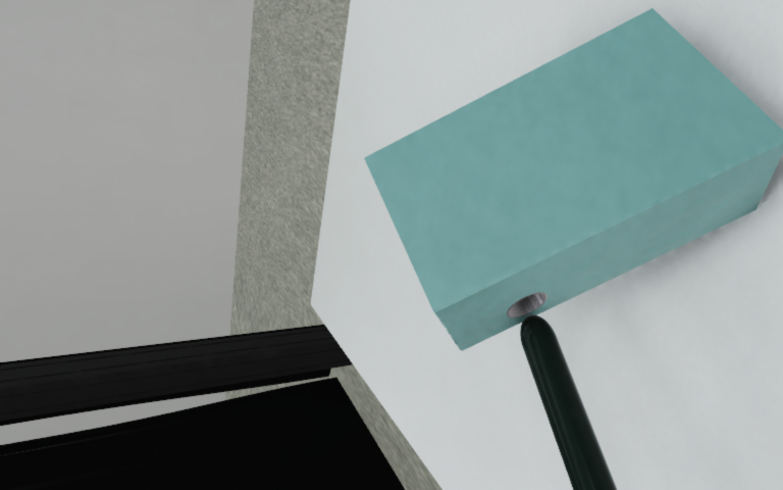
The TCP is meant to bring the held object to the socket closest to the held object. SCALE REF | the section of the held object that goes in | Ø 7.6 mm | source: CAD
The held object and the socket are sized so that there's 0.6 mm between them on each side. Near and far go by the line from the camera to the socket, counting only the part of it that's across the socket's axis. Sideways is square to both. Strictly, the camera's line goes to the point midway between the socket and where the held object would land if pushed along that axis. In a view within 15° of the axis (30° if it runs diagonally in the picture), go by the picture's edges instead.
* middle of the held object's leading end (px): (529, 316)
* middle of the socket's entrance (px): (527, 305)
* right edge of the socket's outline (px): (545, 295)
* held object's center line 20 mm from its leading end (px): (562, 402)
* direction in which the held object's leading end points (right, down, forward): [-0.19, -0.79, 0.58]
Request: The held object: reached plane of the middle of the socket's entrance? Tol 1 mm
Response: yes
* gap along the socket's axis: 0.6 mm
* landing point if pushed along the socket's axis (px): (528, 313)
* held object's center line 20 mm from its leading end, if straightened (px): (575, 398)
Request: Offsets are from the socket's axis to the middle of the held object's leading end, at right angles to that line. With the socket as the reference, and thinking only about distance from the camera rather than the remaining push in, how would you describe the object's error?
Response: Further from the camera than the target
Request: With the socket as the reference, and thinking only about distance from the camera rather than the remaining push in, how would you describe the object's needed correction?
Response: Closer to the camera
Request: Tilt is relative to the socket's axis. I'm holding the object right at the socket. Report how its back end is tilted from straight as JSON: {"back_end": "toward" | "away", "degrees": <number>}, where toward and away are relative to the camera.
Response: {"back_end": "toward", "degrees": 4.8}
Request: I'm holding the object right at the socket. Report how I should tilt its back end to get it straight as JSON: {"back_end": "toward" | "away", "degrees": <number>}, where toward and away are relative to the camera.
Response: {"back_end": "away", "degrees": 4.8}
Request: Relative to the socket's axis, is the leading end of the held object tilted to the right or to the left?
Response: right
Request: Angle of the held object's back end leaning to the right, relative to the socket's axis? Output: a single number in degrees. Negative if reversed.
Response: -7.8
